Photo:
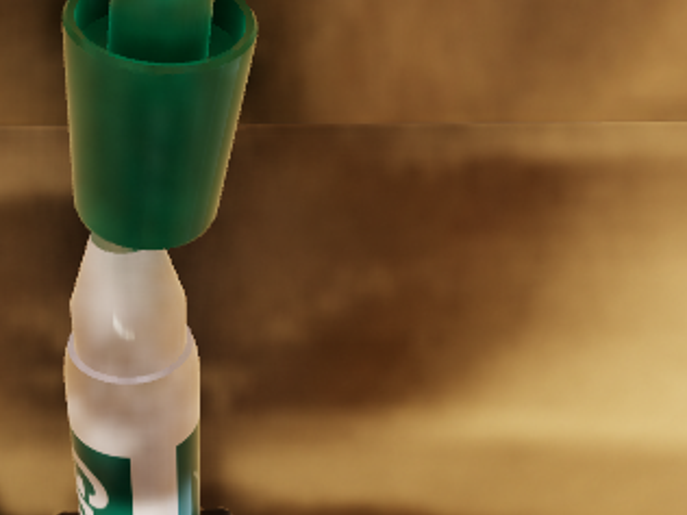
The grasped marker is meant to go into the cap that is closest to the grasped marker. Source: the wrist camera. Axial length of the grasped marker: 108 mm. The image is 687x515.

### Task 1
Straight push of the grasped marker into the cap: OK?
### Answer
Not yet. Tilt the grasped marker's back end 6° to the left and 5° away from the viewer, pivoting on its leading end. Shift the grasped marker 2.3 mm to the right and 1.4 mm toward the viewer. Then slide it straight in.
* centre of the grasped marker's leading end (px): [124, 233]
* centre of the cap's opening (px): [145, 205]
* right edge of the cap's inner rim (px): [210, 209]
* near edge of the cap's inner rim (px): [143, 247]
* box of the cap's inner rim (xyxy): [81, 166, 210, 247]
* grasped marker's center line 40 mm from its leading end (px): [137, 468]
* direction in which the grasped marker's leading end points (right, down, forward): [-0.05, -0.71, -0.70]
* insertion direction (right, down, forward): [0.05, -0.65, -0.76]

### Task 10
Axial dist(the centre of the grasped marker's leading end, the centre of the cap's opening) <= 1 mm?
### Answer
no
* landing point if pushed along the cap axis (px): [126, 196]
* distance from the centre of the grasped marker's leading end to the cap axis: 2.7 mm
